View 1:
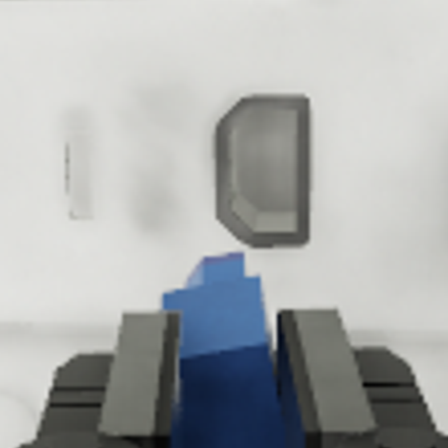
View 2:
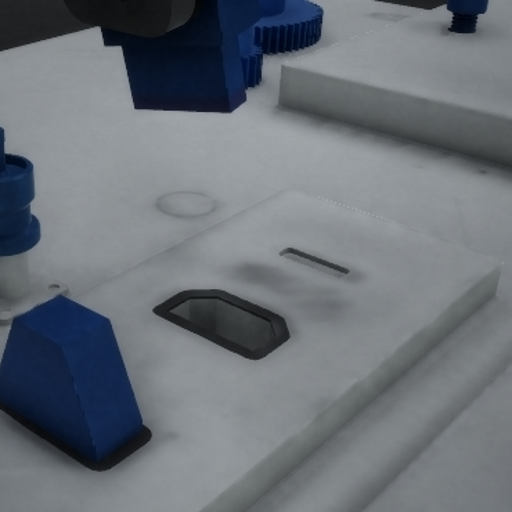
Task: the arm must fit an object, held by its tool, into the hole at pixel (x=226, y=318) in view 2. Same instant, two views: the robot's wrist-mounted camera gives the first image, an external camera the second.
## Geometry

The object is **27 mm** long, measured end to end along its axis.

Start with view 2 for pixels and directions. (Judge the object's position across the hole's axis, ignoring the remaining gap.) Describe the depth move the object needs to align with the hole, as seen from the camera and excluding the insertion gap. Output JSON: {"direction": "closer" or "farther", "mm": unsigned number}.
{"direction": "closer", "mm": 7.9}
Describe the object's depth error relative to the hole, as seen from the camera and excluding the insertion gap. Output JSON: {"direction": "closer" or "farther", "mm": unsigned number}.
{"direction": "farther", "mm": 7.9}
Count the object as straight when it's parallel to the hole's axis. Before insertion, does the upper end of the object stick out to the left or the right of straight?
left
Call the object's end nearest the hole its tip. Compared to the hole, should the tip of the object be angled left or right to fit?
Left.
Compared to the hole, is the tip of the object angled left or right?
Right.
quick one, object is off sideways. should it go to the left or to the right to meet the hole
to the right
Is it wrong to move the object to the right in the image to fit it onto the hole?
No
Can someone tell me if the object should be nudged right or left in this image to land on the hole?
It should be nudged right.
